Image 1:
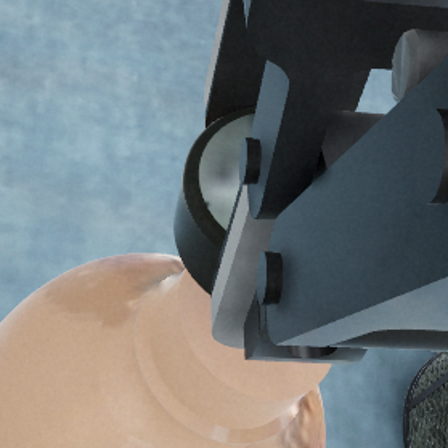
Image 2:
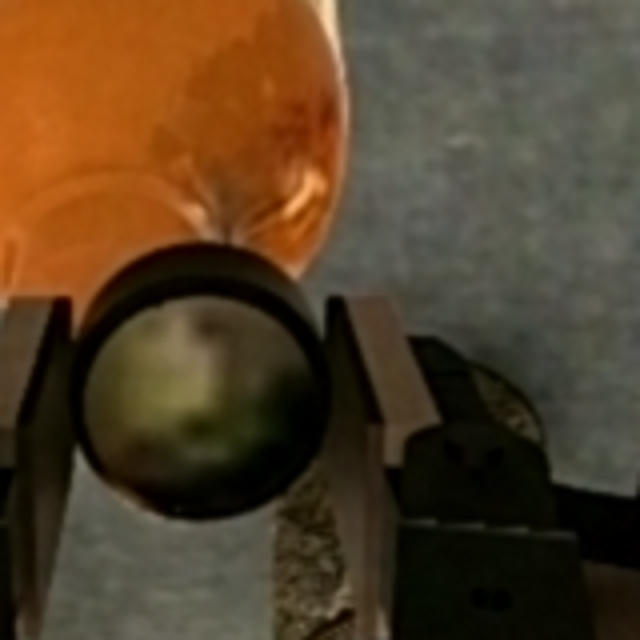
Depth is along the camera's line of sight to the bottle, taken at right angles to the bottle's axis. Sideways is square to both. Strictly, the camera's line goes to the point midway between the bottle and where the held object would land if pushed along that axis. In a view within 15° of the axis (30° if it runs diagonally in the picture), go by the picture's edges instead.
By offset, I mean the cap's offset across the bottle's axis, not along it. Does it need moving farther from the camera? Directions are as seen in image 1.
No.
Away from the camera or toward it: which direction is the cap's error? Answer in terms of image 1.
Away from the camera.
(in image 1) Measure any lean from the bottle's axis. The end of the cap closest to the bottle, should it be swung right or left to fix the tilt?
It should be swung left.
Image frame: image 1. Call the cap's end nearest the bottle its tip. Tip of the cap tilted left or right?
Right
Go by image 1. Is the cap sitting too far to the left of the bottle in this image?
Yes
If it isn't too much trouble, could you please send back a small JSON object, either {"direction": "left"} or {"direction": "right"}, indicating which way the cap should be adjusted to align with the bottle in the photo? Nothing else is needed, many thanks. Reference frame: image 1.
{"direction": "right"}
